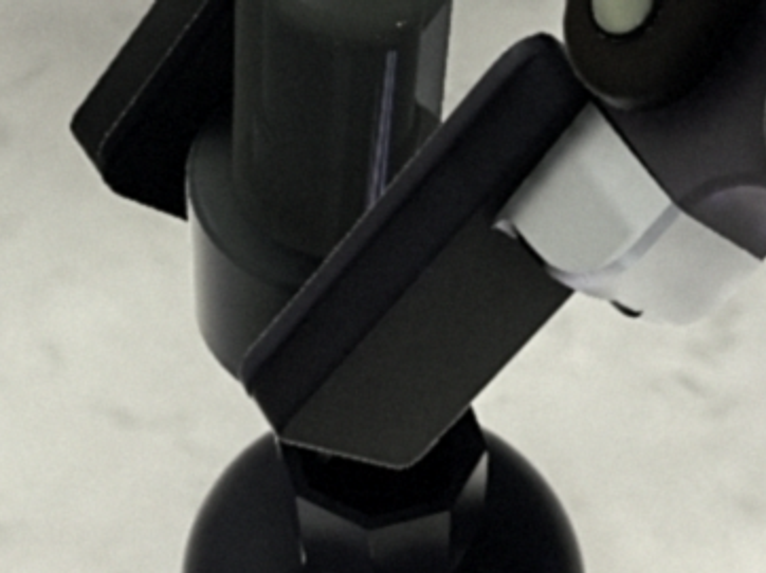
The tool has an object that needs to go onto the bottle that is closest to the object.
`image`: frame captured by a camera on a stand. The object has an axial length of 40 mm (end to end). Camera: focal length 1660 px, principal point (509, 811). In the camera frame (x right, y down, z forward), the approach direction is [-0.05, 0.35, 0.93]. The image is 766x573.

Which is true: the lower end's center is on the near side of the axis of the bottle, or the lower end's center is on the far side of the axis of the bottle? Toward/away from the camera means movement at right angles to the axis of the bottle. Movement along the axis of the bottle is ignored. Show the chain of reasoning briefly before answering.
Lower end at (326, 308), bottle at (381, 436)
Gap along the axis ≈ 4.5 mm
Pushed straight on, it lands at (329, 337)
Its miss has a component of 101.1 px to the far side
Scale that way ≈ 8.53 px/mm
Offset = 101.1 / 8.53 = 11.9 mm
Final answer: Far side
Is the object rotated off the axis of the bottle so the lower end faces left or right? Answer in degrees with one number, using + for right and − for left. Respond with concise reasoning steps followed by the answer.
Lower end at (326, 308)
30 mm back along its center line: (341, 62)
If it were straight, that would be at (306, 71)
The difference has a component of 35.2 px right
At about 12.42 px/mm, that's 35.2 / 12.42 = 2.8 mm
Its top leans asin(2.8 / 30) = 5° that way, so its lower end points left
Final answer: -5
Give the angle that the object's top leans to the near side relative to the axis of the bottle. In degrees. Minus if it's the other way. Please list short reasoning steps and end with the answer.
Lower end at (326, 308)
30 mm back along its center line: (341, 62)
If it were straight, that would be at (306, 71)
The difference has a component of 9.2 px to the far side
At about 9.61 px/mm, that's 9.2 / 9.61 = 1.0 mm
Its top leans asin(1.0 / 30) = 2° that way, so its lower end points to the near side
Final answer: -2
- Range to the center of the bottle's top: 16.7 cm
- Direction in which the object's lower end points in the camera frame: [-0.14, 0.39, 0.91]
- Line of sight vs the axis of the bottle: 34°
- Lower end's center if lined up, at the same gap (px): (379, 409)
